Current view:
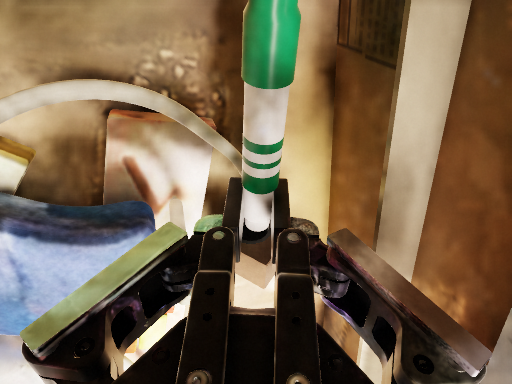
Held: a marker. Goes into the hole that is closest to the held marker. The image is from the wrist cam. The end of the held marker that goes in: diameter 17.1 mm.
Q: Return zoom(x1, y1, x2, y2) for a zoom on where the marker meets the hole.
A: zoom(180, 100, 350, 270)
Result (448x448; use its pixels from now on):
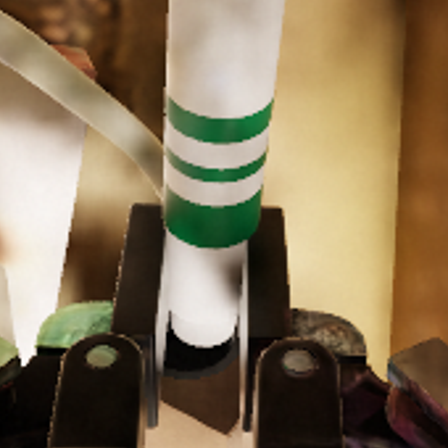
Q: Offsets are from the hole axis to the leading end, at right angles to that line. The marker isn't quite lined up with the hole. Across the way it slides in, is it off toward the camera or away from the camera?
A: away
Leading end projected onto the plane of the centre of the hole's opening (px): (202, 327)
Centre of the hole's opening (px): (187, 333)
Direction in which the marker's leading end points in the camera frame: [-0.05, 0.72, 0.70]
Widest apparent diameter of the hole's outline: 95 px
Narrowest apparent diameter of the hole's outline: 73 px
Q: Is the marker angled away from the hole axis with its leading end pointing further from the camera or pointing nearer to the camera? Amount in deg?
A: Nearer, 1°
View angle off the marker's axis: 41°
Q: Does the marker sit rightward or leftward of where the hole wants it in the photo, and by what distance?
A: Rightward, 3.1 mm
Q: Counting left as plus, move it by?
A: 3.1 mm
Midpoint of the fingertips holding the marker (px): (207, 248)
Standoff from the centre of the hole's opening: 1.9 mm
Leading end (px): (203, 321)
